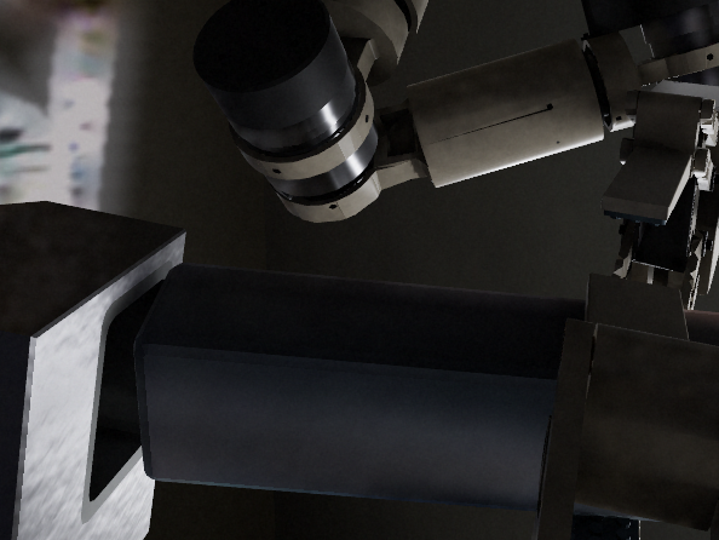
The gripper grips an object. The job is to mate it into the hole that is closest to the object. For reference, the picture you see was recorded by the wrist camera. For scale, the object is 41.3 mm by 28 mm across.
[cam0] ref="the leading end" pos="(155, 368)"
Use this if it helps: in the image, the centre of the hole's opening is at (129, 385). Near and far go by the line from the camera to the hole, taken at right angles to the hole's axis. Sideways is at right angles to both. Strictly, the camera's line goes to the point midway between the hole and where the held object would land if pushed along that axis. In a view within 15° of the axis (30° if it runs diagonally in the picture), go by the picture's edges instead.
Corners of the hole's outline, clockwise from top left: (107, 322), (168, 274), (148, 437), (87, 508)
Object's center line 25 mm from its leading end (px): (268, 378)
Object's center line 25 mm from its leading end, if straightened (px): (264, 391)
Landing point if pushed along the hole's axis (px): (133, 364)
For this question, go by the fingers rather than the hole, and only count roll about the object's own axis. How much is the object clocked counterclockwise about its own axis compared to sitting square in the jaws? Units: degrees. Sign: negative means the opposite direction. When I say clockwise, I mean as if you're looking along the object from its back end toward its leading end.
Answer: 8
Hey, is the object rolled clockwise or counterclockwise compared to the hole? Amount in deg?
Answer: 18 degrees counterclockwise
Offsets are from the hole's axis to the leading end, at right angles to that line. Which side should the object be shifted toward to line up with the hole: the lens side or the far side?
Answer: the far side
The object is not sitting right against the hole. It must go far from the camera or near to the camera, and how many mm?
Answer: Far from the camera, by 2 mm.
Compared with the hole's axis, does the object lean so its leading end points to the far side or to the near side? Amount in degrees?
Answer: 4 degrees to the near side
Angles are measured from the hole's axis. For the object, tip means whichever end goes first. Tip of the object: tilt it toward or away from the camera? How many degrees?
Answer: Away, 4°
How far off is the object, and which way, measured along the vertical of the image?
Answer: 4 mm toward the top
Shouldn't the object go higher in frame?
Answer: No
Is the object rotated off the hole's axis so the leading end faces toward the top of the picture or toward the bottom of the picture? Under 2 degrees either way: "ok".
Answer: Down
